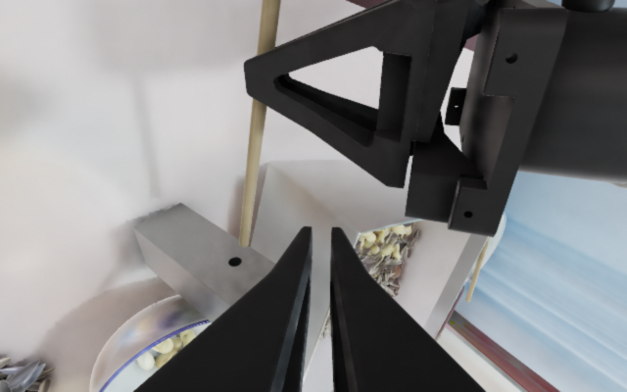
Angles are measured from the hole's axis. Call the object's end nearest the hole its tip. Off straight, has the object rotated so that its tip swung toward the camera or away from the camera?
Away from the camera

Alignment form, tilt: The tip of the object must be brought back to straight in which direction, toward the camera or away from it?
The tip must be brought back 4° toward the camera.

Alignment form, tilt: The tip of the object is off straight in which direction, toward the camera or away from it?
The tip is off straight by 4° away from the camera.

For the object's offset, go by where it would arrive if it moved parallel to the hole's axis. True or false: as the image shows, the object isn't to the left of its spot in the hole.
True

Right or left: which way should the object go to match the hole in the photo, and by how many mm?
Left, 7 mm

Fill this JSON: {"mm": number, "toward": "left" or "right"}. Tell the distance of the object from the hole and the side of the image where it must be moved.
{"mm": 7, "toward": "left"}

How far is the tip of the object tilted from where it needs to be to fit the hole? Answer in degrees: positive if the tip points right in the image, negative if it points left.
-10°

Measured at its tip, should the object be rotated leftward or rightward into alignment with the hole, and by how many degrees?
Rightward, 10°

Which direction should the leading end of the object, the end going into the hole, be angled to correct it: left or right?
right
